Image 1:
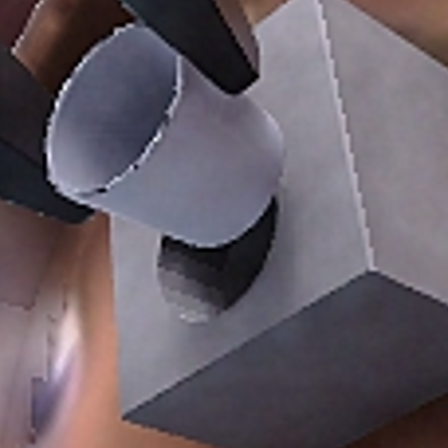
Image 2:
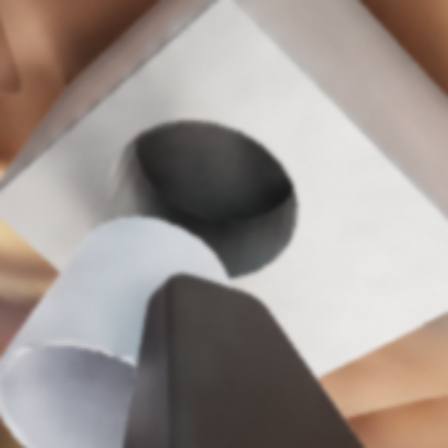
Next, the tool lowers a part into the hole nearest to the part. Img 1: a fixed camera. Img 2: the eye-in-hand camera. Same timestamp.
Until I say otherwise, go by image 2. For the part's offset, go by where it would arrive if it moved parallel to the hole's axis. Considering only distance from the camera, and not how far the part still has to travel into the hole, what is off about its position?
It is too far from the camera
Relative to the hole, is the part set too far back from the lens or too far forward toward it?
Too far back from the lens, 8.1 mm.
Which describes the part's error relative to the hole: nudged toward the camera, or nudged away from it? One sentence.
It's nudged away from the camera.
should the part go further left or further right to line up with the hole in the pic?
further right
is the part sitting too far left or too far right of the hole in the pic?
too far left
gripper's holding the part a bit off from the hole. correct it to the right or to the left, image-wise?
to the right
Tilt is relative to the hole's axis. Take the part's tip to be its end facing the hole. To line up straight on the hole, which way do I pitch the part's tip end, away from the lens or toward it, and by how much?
Away from the lens, 5°
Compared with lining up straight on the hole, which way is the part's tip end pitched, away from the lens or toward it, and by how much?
Toward the lens, 5°
